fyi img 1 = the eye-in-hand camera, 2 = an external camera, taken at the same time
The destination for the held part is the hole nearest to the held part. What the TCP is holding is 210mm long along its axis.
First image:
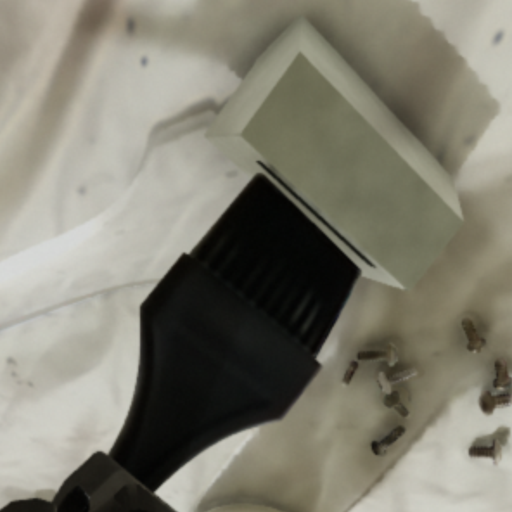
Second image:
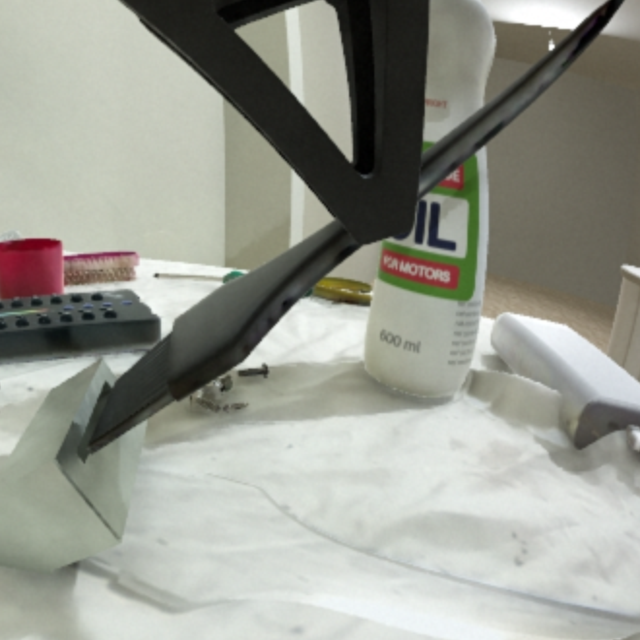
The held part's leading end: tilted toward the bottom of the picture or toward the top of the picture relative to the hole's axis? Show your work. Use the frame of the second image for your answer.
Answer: Leading end at x=103, y=414
50 mm back along its center line: x=245, y=309
If it were straight, that would be at x=256, y=324
The difference has a component of 18.3 px toward the top of the picture
At about 3.94 px/mm, that's 18.3 / 3.94 = 4.6 mm
Its back end leans asin(4.6 / 50) = 5° that way, so its leading end points toward the bottom of the picture
=> down
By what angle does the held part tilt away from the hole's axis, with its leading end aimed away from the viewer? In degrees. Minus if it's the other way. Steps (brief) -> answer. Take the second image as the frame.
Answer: If it were straight, the held part would be seen about 67° from end-on
It's seen about 63° from end-on
Its back end leans 67 - 63 = 4° toward the viewer, so its leading end points away from the viewer
=> 4
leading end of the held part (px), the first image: x=314, y=223
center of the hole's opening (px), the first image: x=318, y=216
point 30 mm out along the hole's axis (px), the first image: x=249, y=308
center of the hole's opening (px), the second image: x=97, y=417
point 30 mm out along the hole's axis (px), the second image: x=186, y=366
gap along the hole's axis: 2.0 mm
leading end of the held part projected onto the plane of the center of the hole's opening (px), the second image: x=97, y=417
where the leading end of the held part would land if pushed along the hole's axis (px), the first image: x=318, y=217
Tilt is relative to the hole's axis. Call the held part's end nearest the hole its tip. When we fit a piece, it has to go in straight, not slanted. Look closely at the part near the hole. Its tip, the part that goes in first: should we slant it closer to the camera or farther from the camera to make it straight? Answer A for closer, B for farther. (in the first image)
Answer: A
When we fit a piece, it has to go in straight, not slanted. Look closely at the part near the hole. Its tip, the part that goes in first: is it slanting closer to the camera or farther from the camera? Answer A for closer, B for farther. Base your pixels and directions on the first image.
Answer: B
